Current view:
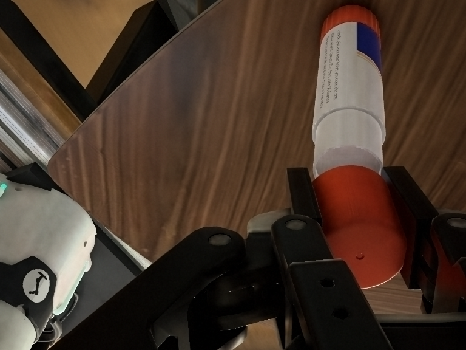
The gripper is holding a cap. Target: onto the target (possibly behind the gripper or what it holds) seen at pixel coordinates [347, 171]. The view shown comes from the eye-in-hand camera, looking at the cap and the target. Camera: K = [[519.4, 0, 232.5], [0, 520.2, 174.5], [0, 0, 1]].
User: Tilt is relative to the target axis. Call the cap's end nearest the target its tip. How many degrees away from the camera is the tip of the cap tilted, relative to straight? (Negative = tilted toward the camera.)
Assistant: 8.3°
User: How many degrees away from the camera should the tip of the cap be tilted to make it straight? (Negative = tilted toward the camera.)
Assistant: -8.3°
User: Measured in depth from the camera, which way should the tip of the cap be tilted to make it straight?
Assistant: Toward the camera
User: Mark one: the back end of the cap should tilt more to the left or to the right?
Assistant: left
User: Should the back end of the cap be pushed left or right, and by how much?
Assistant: Left, 8.7°
